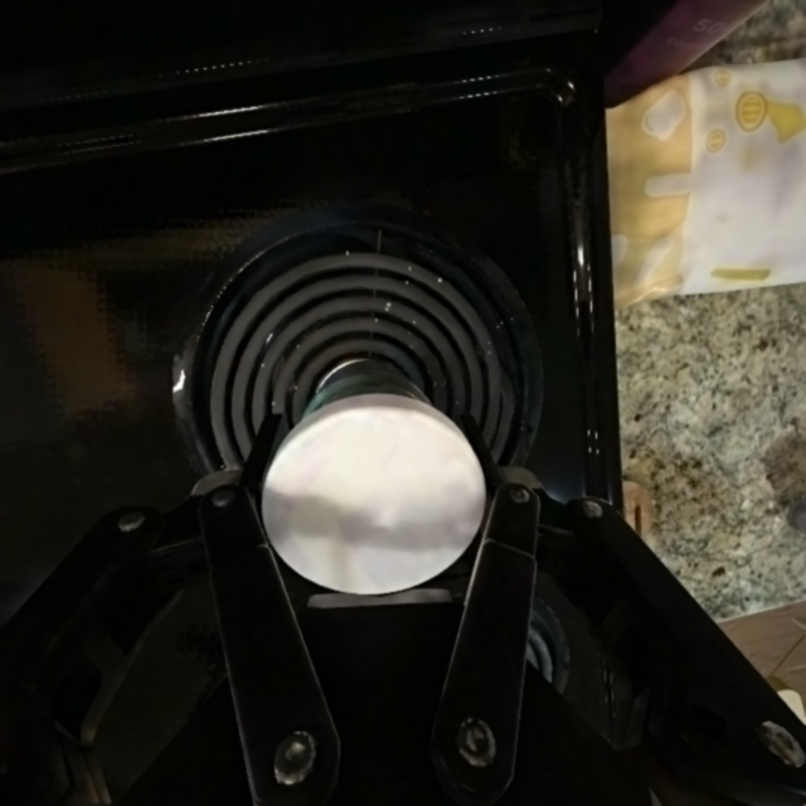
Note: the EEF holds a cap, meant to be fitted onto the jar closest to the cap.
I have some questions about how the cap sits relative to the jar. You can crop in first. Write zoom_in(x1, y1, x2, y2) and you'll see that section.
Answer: zoom_in(210, 290, 590, 670)
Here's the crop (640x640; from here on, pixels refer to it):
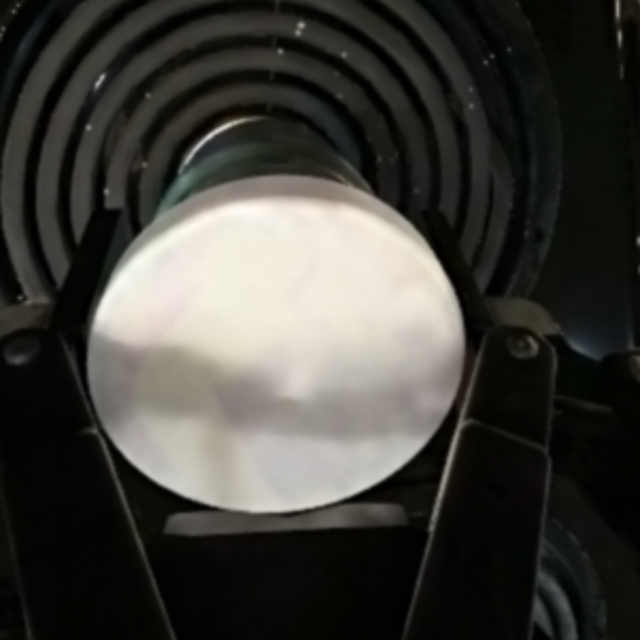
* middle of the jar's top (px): (272, 281)
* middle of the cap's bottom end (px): (278, 336)
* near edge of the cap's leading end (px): (266, 171)
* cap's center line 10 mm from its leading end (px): (279, 369)
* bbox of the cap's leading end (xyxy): [100, 174, 450, 470]
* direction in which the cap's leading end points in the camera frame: [-0.08, -0.35, 0.93]
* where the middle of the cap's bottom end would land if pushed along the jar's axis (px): (274, 280)

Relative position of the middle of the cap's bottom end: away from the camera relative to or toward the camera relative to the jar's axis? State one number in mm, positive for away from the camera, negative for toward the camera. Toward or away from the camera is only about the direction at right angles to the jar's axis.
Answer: 0

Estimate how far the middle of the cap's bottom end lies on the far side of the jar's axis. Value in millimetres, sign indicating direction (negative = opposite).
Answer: 0

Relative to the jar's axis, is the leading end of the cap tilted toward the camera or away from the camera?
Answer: toward
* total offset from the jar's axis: 1 mm
